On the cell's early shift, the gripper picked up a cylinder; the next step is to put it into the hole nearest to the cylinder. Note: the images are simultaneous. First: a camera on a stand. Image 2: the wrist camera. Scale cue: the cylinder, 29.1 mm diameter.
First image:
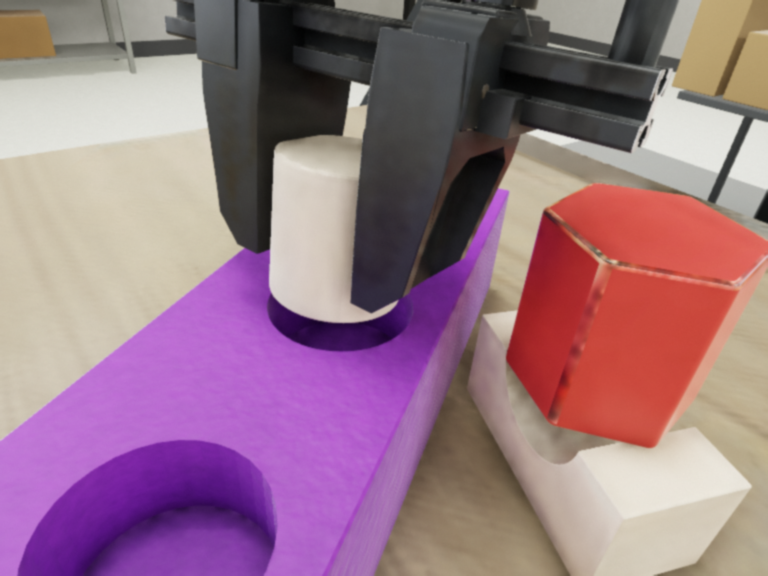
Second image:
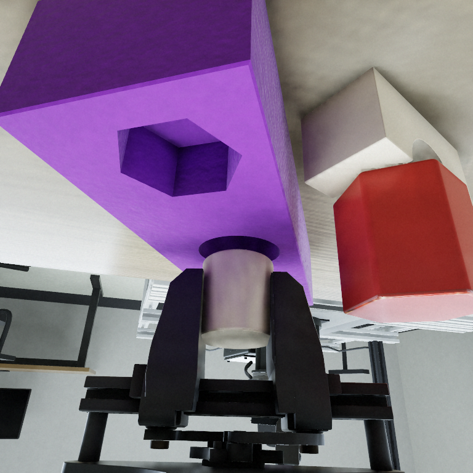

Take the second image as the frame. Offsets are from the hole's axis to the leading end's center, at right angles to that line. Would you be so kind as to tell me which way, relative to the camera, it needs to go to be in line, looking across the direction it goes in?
Toward the camera

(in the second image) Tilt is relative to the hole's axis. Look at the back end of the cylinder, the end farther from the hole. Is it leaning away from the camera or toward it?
Toward it

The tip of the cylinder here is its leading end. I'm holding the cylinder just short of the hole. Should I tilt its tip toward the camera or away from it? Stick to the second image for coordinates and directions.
Toward the camera.

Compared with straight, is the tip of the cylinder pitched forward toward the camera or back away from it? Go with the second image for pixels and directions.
The tip is pitched back away from the camera.
